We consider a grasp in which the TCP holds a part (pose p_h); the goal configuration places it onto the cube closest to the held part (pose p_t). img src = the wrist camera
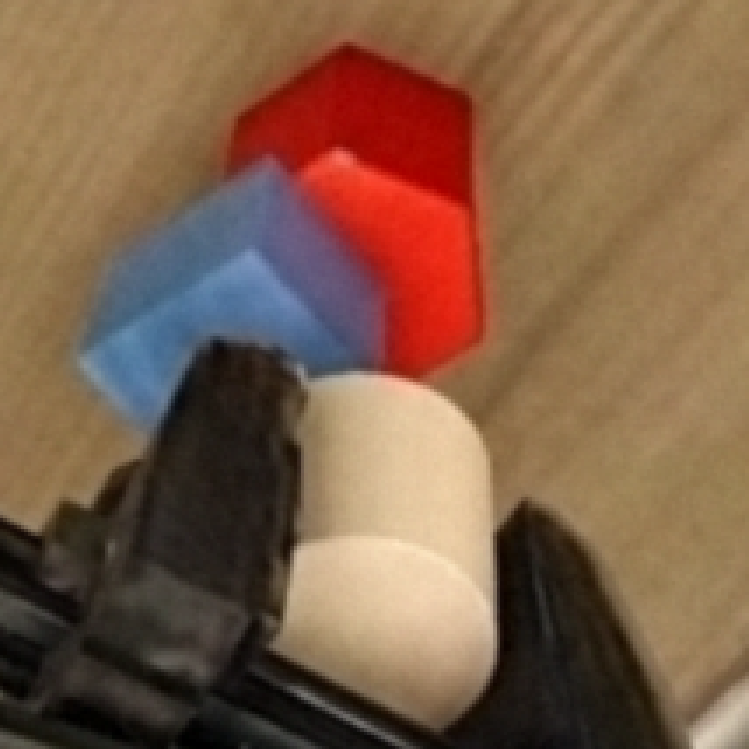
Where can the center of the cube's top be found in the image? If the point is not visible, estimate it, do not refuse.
(227, 380)
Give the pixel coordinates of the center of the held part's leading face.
(360, 477)
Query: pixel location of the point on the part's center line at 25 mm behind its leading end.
(350, 622)
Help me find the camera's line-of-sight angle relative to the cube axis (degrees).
33 degrees
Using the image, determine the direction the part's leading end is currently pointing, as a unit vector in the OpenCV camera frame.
[0.07, -0.51, 0.86]
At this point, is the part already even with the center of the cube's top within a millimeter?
no
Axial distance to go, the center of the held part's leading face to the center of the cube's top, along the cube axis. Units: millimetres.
28.5 mm
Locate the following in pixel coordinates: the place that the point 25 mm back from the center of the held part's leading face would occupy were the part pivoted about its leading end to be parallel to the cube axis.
(351, 619)
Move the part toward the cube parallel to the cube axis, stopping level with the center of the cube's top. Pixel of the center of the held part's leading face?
(369, 347)
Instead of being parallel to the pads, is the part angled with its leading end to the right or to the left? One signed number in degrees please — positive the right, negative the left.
0
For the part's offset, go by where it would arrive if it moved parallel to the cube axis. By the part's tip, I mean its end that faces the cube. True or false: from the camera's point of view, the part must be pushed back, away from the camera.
True
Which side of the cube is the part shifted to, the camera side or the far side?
The camera side, 8.0 mm.
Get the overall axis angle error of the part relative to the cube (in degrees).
1 degree
